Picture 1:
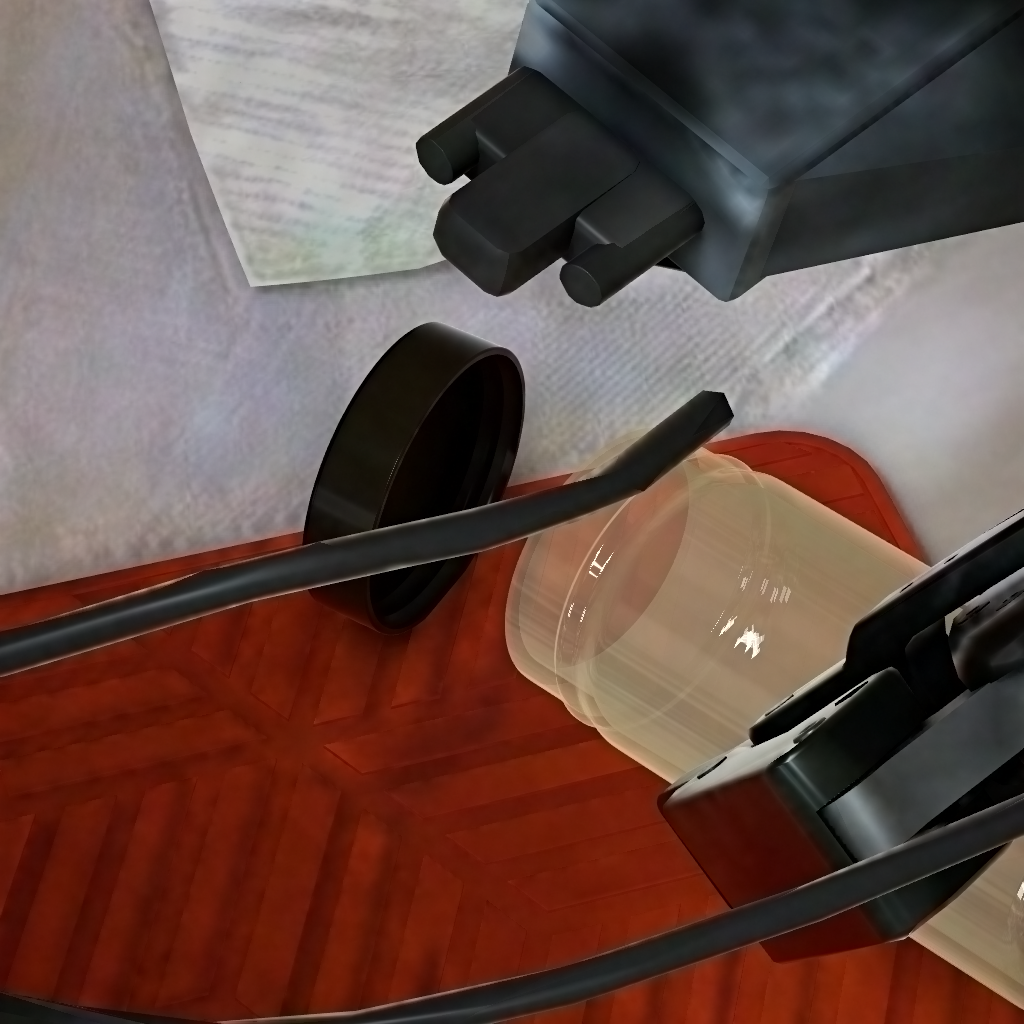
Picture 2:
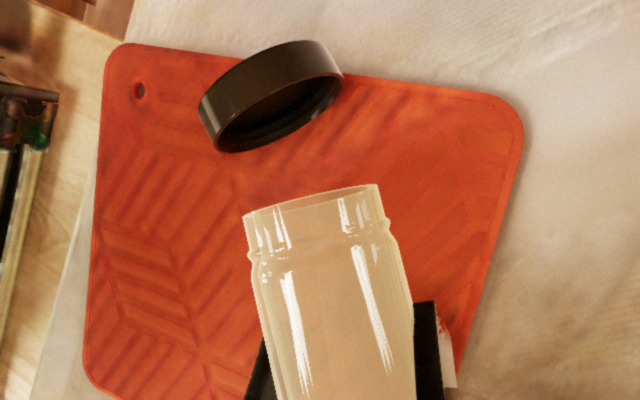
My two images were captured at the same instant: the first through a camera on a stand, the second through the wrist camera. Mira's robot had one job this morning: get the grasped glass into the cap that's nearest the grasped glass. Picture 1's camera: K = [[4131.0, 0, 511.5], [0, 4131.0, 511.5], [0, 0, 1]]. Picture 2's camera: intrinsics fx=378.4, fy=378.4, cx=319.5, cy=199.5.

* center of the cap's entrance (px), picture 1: [447, 492]
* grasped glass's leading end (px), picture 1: [604, 556]
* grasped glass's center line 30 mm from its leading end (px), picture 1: [750, 645]
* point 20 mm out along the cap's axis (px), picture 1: [556, 540]
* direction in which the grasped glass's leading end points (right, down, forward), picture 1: [-0.72, -0.44, 0.54]
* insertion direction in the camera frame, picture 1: [-0.86, -0.38, 0.34]
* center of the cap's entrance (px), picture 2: [281, 117]
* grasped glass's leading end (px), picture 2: [310, 201]
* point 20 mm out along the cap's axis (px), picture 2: [308, 168]
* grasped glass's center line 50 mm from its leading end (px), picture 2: [346, 354]
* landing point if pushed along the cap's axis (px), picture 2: [267, 121]
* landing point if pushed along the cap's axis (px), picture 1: [437, 483]
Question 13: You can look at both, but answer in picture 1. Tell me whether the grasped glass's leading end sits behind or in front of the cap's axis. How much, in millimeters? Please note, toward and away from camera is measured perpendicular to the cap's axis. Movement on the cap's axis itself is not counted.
in front, 5.6 mm
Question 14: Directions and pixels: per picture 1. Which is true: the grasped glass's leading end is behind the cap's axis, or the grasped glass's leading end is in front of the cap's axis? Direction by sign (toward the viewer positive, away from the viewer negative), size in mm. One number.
5.6
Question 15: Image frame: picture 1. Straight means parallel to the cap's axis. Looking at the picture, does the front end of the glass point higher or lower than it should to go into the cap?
higher
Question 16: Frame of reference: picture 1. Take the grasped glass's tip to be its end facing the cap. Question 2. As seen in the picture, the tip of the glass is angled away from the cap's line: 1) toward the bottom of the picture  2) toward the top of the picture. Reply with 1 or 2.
2
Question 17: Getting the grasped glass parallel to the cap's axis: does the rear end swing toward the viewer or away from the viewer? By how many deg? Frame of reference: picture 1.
away, 13°
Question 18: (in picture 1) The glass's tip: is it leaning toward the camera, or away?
away
